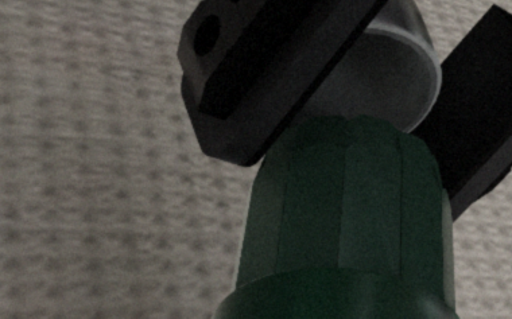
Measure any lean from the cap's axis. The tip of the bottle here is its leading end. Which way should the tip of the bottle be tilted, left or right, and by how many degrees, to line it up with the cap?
Left, 14 degrees

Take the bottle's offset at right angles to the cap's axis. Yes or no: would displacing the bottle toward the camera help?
Yes

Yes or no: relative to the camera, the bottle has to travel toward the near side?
Yes

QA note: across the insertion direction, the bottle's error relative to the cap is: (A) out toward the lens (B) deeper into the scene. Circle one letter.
B

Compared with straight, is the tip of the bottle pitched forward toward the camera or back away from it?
The tip is pitched back away from the camera.

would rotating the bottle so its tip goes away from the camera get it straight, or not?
no

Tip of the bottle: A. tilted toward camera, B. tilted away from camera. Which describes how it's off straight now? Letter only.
B
